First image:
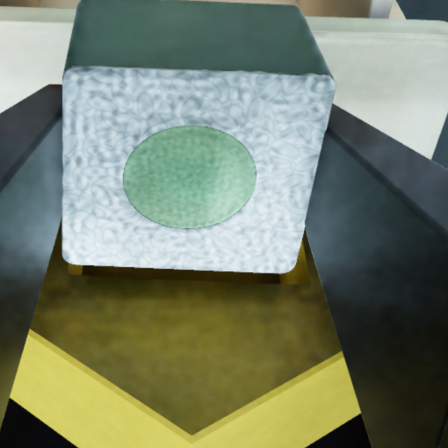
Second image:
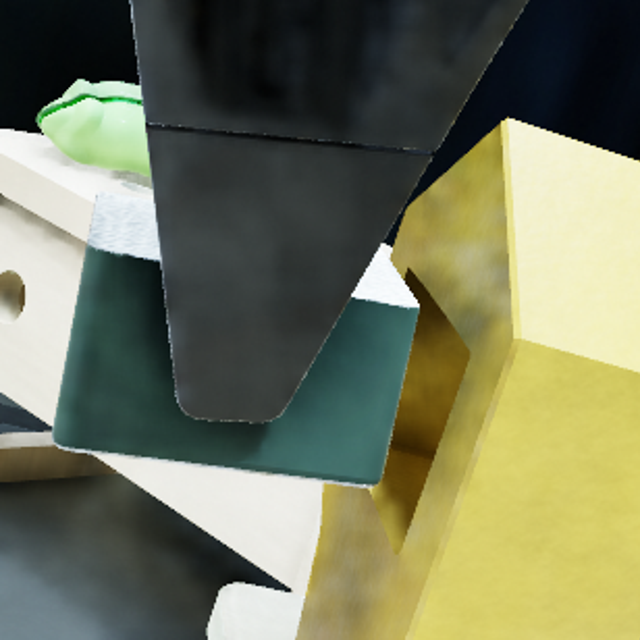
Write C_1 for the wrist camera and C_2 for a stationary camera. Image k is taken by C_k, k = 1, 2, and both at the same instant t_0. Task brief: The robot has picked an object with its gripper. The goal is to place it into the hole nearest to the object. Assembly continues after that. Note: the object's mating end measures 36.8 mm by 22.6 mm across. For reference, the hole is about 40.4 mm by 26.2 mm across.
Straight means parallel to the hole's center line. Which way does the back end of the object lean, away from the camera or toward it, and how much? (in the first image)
Away from the camera, 7 degrees.
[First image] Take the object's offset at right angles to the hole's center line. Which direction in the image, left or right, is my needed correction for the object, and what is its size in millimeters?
Right, 2 mm
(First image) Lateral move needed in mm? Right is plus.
2 mm
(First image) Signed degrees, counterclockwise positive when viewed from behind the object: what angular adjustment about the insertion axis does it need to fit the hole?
-2
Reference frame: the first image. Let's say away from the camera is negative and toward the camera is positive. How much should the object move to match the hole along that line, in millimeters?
-5 mm
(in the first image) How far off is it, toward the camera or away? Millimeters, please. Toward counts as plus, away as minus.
+5 mm
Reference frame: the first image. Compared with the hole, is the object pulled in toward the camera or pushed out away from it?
Pulled in
